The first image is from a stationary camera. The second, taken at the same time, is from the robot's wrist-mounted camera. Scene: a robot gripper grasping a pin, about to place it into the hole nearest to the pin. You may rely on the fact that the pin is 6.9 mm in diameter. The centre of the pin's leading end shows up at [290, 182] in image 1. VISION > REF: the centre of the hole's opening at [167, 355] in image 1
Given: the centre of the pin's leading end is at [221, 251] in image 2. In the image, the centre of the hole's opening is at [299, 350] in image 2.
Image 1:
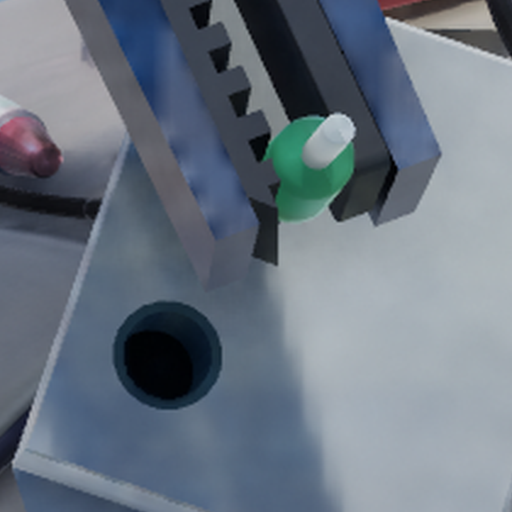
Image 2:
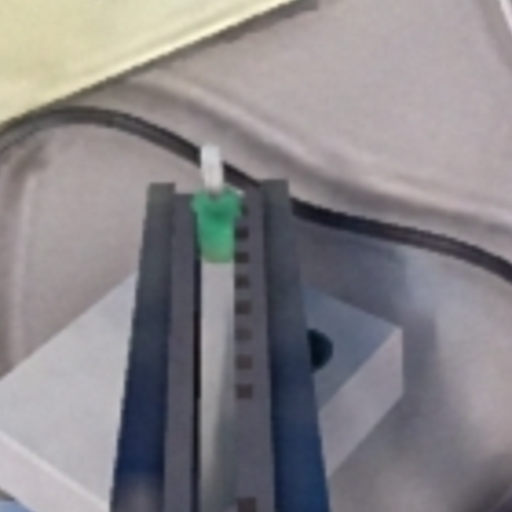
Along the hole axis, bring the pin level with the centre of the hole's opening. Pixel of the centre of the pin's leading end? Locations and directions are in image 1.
[228, 253]

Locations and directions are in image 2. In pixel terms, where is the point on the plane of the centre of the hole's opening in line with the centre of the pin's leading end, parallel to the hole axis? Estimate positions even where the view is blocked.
[240, 388]

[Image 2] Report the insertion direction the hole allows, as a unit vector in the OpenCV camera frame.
[0.13, 0.83, 0.54]

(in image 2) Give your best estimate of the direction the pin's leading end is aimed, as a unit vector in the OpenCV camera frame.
[0.10, 0.84, 0.53]

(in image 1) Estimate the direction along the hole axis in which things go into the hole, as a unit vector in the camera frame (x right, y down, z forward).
[-0.05, 0.12, 0.99]

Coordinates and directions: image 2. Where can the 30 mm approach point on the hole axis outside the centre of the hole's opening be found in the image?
[283, 191]

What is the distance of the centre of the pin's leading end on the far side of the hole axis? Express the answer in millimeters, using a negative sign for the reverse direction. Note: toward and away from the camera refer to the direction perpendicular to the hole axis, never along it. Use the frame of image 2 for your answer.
-6.6

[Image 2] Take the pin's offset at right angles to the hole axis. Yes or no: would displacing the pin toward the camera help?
No

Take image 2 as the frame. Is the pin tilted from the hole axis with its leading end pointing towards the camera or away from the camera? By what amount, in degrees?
1° towards

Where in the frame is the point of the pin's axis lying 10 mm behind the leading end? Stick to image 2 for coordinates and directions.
[214, 190]

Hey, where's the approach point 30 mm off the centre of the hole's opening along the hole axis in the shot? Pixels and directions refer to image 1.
[229, 291]

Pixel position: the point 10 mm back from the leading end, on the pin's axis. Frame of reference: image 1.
[318, 151]

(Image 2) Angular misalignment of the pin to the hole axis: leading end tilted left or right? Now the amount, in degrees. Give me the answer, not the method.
1° left

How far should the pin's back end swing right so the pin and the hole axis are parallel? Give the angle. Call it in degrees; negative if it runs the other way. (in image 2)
-1

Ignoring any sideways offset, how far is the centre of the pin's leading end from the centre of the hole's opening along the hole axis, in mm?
26.0 mm

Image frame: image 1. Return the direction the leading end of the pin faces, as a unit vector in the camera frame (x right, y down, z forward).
[-0.03, 0.10, 0.99]

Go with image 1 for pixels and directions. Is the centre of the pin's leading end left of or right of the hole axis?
right

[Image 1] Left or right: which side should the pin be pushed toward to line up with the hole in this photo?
left
